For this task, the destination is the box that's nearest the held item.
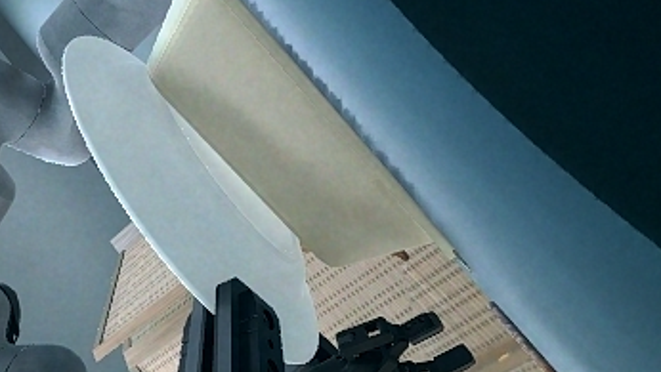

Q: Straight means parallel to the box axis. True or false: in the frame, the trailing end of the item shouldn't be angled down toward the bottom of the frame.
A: False
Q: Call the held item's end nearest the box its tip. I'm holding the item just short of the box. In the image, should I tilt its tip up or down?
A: Up
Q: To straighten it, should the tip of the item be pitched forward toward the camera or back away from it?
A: The tip should be pitched forward toward the camera.
